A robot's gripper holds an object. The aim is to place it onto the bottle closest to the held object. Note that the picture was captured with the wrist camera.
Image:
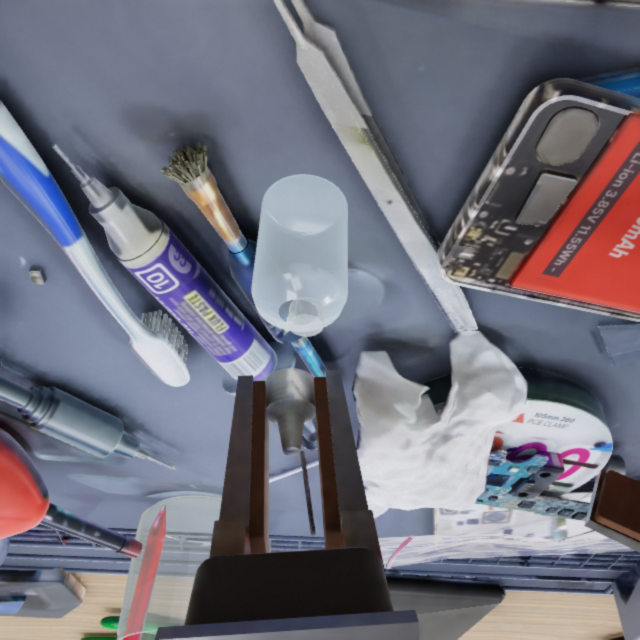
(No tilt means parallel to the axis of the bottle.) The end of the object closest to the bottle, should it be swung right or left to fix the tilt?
It should be swung right.
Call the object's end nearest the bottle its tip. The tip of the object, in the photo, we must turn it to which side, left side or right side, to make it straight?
right
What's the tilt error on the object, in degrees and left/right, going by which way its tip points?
3° left
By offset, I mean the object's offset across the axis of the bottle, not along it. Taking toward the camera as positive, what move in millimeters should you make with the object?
1.9 mm
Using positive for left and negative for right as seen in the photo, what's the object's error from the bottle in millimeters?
+3.4 mm
